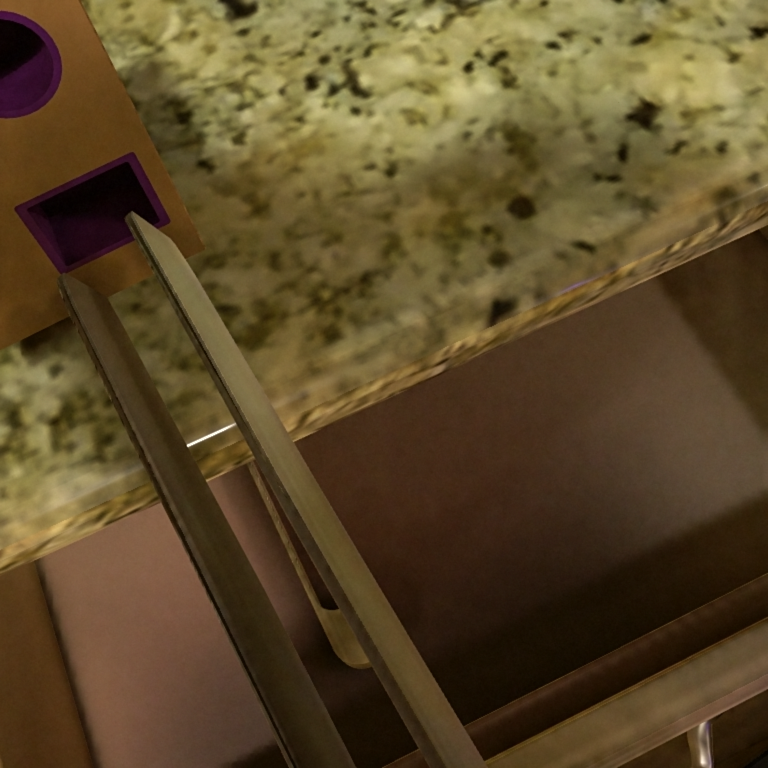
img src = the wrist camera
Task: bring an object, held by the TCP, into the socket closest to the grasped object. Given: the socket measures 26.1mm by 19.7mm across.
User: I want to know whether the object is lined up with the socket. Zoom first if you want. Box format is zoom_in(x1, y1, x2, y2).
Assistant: zoom_in(0, 50, 470, 520)
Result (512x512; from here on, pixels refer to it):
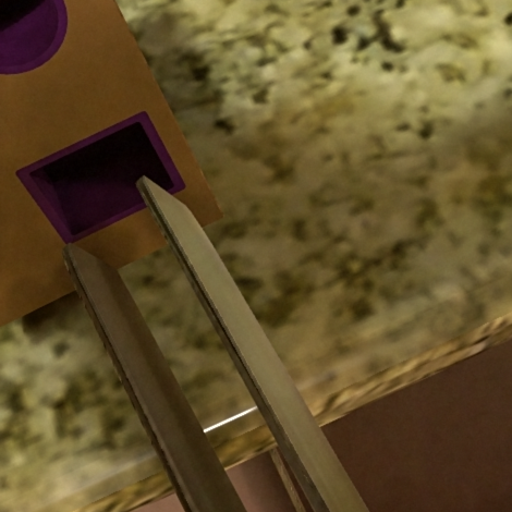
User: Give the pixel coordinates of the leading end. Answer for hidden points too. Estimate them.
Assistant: (125, 227)
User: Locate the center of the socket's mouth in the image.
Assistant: (104, 180)
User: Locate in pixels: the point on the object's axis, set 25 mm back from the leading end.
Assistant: (167, 305)
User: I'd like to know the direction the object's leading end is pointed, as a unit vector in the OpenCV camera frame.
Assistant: [-0.50, -0.72, 0.48]
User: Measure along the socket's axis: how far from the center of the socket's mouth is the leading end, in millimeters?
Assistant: 12.7 mm
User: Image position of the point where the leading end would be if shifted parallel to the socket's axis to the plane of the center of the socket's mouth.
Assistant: (111, 194)
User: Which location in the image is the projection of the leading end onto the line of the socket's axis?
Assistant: (118, 212)
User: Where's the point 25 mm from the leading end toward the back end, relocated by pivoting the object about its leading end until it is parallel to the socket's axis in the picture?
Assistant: (155, 297)
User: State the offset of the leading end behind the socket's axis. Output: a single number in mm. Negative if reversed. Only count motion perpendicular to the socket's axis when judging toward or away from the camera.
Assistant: 4.3
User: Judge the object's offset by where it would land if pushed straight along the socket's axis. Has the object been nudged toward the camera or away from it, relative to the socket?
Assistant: Away from it
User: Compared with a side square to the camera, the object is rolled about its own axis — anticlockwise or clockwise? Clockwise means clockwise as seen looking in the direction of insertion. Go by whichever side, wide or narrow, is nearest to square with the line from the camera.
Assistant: Anticlockwise
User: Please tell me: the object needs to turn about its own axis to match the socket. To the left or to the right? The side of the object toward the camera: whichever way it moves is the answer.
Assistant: Right
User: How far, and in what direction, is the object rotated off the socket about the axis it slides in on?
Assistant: 19 degrees counterclockwise
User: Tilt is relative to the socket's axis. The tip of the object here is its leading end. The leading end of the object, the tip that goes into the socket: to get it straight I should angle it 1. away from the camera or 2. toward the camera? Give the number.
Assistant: 1
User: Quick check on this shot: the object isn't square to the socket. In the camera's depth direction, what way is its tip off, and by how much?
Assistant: Toward the camera, 7°
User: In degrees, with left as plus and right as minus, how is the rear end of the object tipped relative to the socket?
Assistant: -4°
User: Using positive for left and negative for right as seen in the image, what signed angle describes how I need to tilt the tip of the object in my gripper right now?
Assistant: -4°
